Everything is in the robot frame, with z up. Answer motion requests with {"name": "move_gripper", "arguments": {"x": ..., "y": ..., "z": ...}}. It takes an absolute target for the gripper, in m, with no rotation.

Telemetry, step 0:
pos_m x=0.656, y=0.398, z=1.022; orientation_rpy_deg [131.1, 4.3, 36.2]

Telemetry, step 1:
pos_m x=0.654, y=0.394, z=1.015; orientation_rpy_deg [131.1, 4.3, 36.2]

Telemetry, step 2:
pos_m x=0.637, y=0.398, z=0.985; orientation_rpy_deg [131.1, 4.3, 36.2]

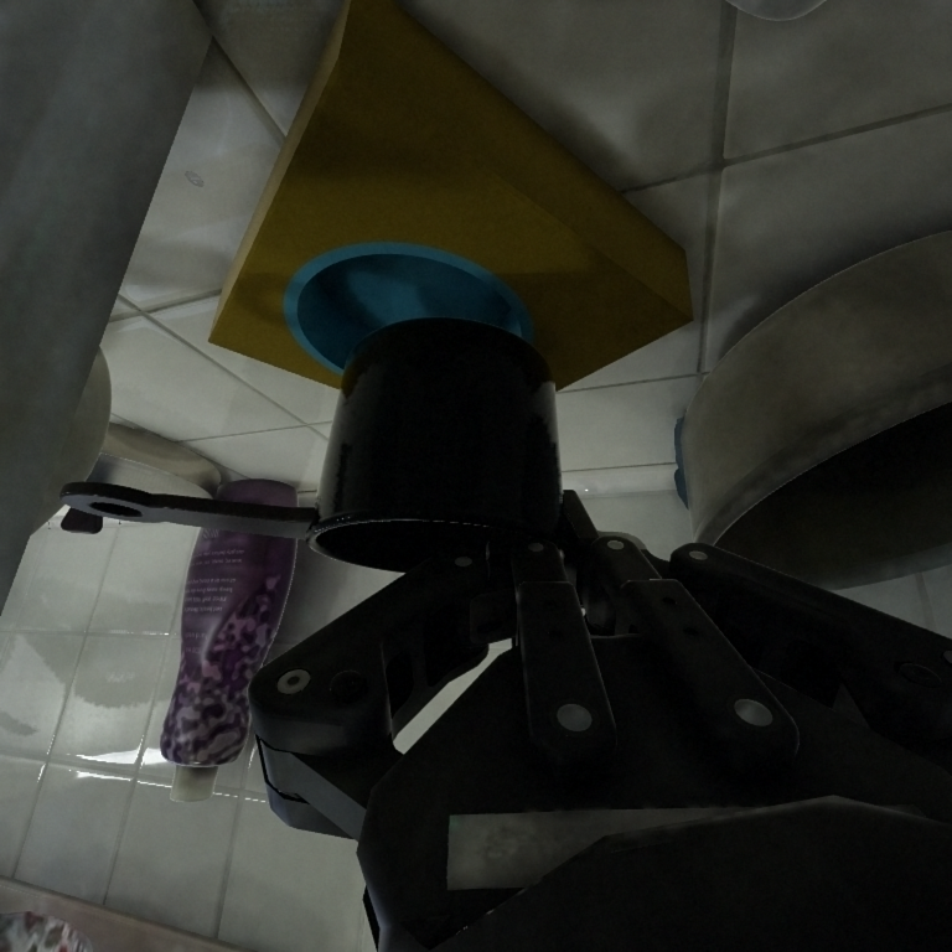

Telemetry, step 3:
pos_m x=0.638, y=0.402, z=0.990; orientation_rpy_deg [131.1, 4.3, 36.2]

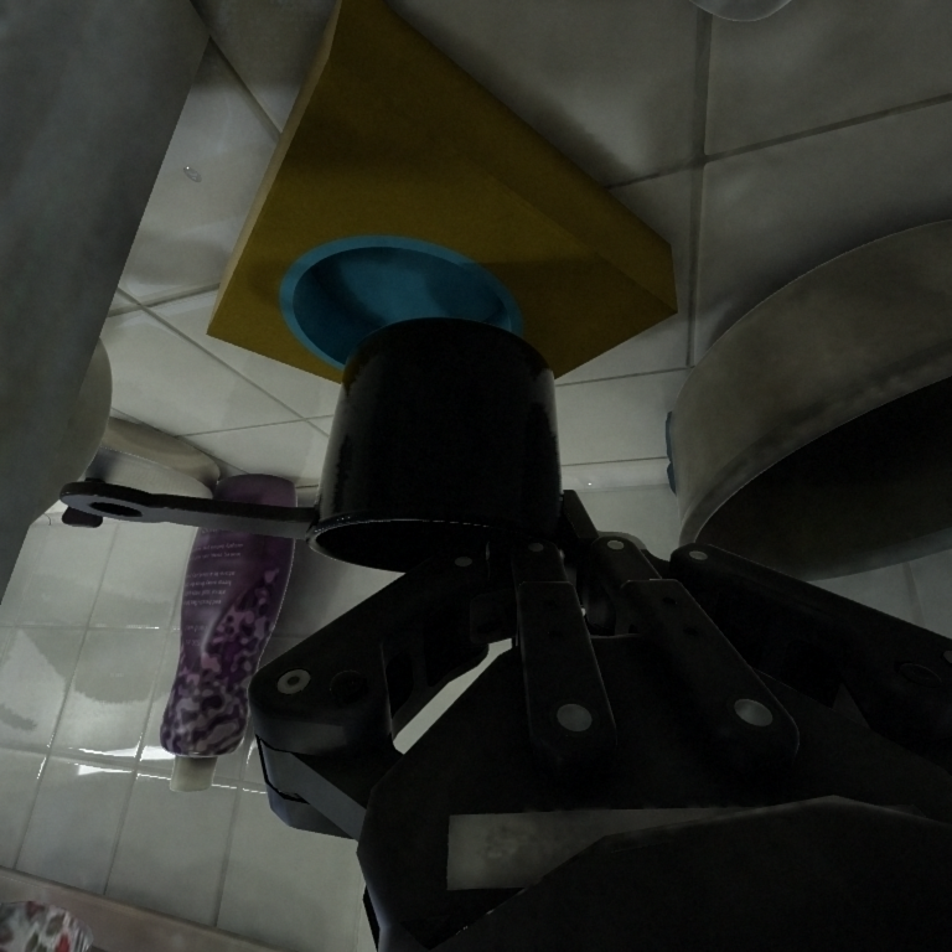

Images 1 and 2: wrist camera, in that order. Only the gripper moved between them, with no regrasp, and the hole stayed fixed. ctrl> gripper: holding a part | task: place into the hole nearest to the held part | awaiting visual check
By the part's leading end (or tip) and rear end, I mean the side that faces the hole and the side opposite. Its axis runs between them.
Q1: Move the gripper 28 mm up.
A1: {"name": "move_gripper", "arguments": {"x": 0.638, "y": 0.402, "z": 1.018}}
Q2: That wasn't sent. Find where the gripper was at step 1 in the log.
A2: x=0.654, y=0.394, z=1.015
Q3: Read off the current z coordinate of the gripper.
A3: 0.990
